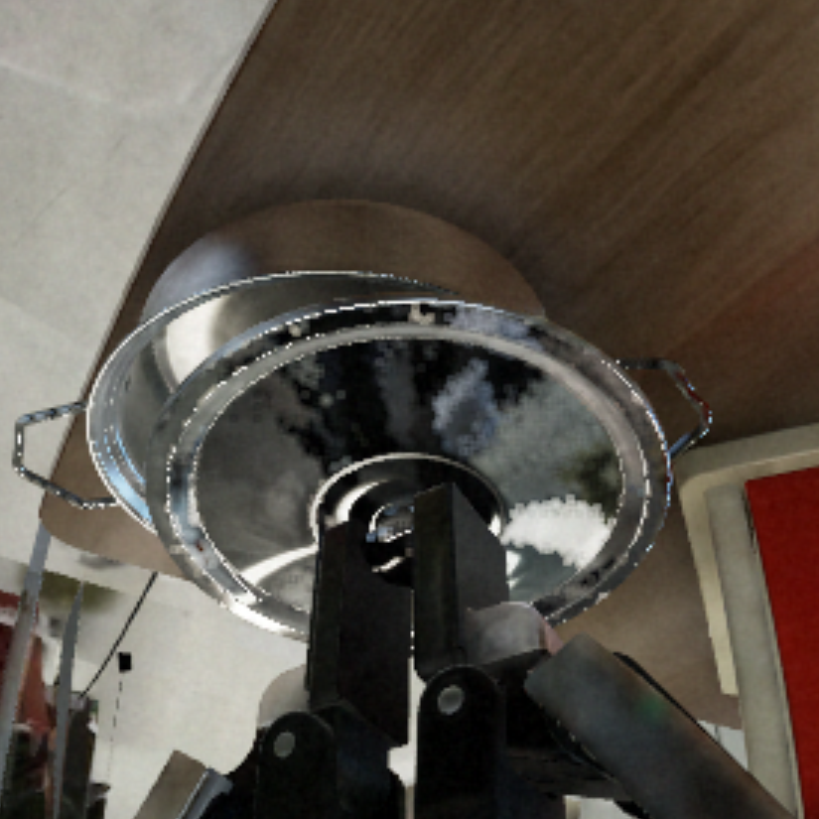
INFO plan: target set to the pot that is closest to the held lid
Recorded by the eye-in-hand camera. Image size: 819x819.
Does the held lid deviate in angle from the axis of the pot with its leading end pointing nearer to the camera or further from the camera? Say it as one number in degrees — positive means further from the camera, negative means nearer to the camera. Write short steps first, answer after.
If it were straight, the held lid would be seen about 56° from end-on
It's seen about 49° from end-on
Its back end leans 56 - 49 = 7° nearer to the camera, so its leading end points further from the camera
Answer: 7

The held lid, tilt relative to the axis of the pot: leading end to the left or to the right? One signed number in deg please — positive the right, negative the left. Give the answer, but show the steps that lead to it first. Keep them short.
Leading end at (407, 507)
10 mm back along its center line: (407, 549)
If it were straight, that would be at (407, 553)
The difference has a component of 0.3 px to the right
At about 5.56 px/mm, that's 0.3 / 5.56 = 0.1 mm
Its back end leans asin(0.1 / 10) = 1° that way, so its leading end points to the left
Answer: -1
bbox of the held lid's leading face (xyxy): [146, 290, 668, 647]
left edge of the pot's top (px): (90, 460)
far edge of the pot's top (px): (340, 590)
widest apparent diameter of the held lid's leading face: 522 px
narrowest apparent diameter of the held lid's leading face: 358 px
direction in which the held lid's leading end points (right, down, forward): [0.03, -0.79, 0.61]
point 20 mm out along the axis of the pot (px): (332, 554)
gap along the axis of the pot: 9.9 mm
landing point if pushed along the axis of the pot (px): (408, 465)
